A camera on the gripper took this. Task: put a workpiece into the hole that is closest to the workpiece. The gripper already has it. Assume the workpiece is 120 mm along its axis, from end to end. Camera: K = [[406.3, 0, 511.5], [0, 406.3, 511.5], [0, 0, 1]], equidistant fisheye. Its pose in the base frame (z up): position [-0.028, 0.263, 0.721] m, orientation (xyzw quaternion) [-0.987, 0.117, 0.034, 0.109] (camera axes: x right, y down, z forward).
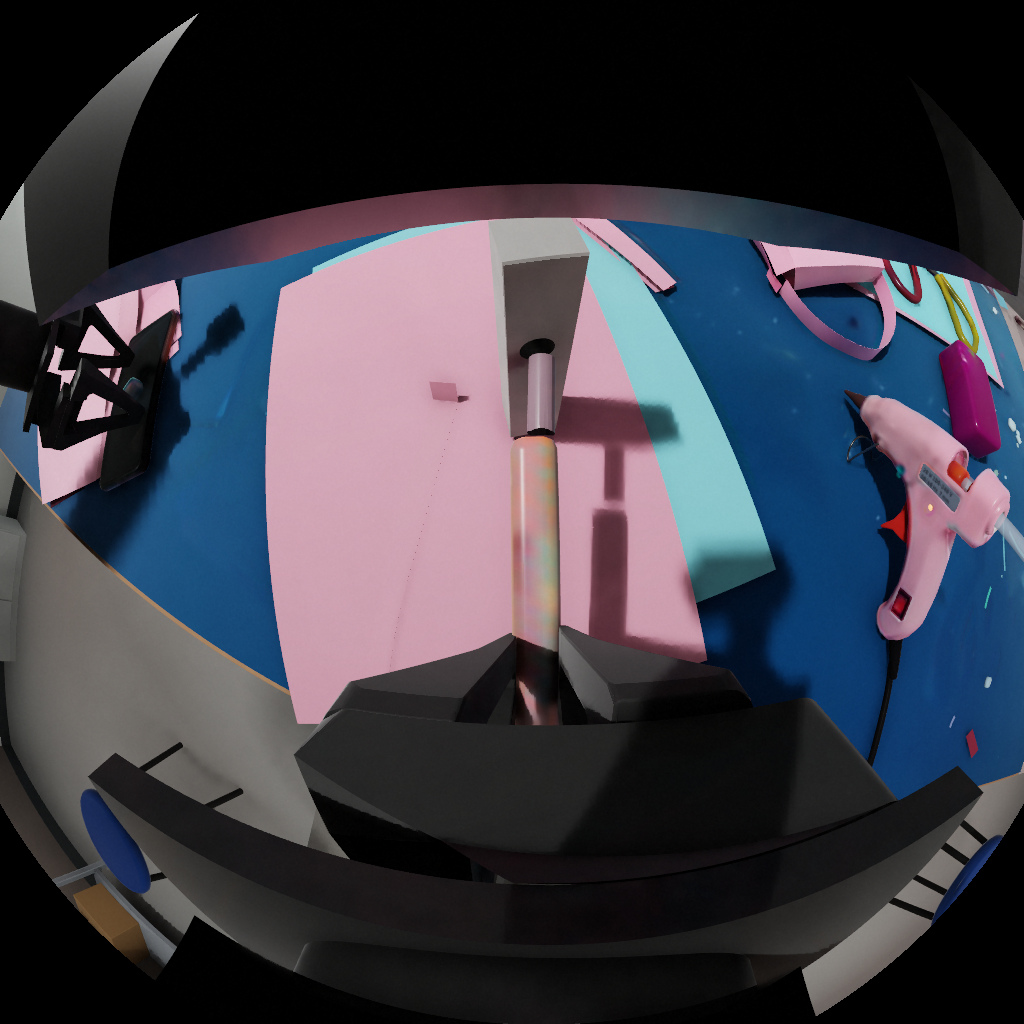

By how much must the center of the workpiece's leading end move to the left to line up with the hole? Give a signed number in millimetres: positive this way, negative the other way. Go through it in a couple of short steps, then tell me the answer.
Leading end at (541, 358), hole at (537, 349)
Gap along the axis ≈ 4.0 mm
Pushed straight in, it lands at (538, 349)
Its miss has a component of 1.6 px to the right
Scale that way ≈ 2.99 px/mm
Offset = 1.6 / 2.99 = 0.5 mm
Answer: 0.5
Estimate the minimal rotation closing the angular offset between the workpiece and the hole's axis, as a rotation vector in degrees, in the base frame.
[-7, 0, 13]
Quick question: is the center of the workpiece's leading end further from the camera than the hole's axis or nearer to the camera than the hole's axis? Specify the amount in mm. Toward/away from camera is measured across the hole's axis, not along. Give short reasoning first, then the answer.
Leading end at (541, 358), hole at (537, 349)
Gap along the axis ≈ 4.0 mm
Pushed straight in, it lands at (538, 349)
Its miss has a component of 0.6 px further from the camera
Scale that way ≈ 1.65 px/mm
Offset = 0.6 / 1.65 = 0.4 mm
Answer: 0.4 mm further
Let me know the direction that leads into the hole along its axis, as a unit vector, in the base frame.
[0.01, 1.00, 0.00]
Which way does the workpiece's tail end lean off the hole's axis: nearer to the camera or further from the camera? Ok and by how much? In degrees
5° further
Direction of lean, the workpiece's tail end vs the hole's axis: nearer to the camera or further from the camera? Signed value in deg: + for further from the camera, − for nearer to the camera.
5
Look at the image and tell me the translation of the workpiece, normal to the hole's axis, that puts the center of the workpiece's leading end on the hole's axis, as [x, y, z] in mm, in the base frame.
[-0.6, 0.0, 0.3]
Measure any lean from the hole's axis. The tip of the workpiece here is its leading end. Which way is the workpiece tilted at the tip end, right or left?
Right
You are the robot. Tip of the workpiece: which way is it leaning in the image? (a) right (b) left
a
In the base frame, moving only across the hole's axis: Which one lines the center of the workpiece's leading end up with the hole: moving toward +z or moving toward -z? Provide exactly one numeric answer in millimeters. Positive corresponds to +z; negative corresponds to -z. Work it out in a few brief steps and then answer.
Move to the right ≈ -0.5 mm, along [0.99, -0.01, 0.13]
Move further from the camera ≈ -0.3 mm, along [0.13, 0.00, -0.99]
z: -0.5 × 0.13 + -0.3 × -0.99 = 0.2 mm
Answer: 0.2
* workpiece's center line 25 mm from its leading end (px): (543, 429)
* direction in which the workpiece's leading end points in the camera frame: [0.00, -1.00, 0.10]
